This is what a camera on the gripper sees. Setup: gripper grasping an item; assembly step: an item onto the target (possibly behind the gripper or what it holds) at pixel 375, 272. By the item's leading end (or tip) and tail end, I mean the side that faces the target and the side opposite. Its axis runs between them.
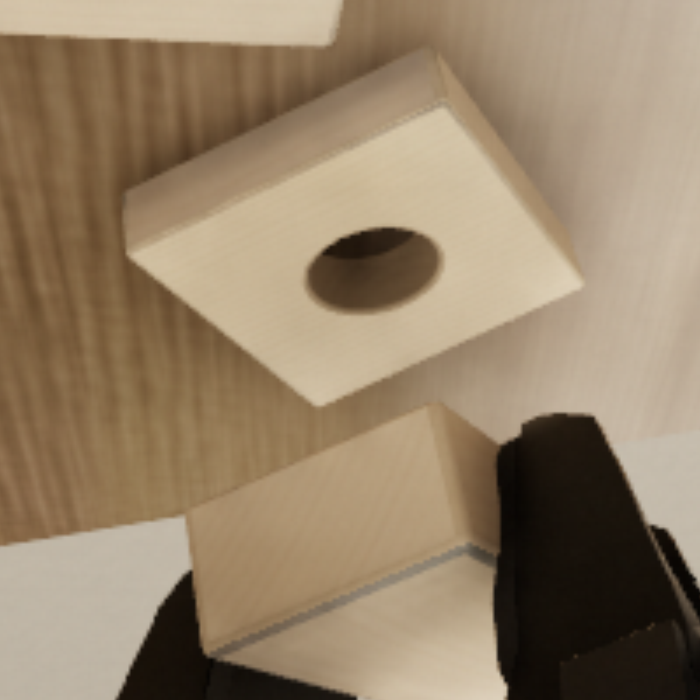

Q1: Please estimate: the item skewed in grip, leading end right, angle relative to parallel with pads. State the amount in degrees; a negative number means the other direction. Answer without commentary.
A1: -1

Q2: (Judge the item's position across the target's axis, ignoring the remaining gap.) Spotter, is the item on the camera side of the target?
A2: No

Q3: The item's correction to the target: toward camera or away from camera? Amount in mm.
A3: Toward camera, 5.1 mm.

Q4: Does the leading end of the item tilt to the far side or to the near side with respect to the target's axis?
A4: Near side

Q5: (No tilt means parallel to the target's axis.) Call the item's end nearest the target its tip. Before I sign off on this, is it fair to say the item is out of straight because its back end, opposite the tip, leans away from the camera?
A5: Yes
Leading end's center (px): [436, 521]
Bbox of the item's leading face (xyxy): [176, 385, 630, 618]
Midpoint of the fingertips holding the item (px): [420, 537]
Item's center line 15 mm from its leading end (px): [467, 644]
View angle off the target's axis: 53 degrees
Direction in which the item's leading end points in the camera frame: [-0.30, -0.79, 0.54]
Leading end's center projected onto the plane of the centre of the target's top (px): [386, 293]
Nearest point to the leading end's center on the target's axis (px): [425, 502]
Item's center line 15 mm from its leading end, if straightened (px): [462, 640]
